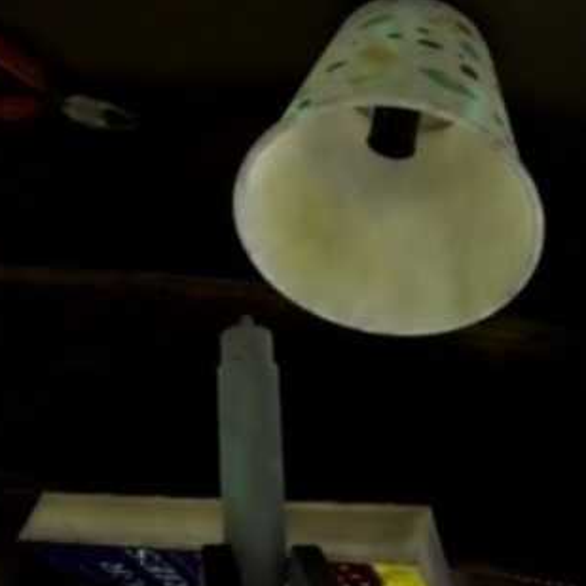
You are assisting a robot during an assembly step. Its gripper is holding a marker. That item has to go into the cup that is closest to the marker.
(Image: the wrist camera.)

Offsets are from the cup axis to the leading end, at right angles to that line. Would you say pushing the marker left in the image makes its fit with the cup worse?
Yes
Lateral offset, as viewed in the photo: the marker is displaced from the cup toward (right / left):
Left
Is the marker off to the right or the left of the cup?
It's off to the left.
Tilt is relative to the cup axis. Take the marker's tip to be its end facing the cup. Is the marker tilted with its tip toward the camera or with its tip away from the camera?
It's tilted 11.3° with its tip toward the camera.
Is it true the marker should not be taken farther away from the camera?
Yes
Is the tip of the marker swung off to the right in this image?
No.
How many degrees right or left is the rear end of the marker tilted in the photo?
16.4° right.
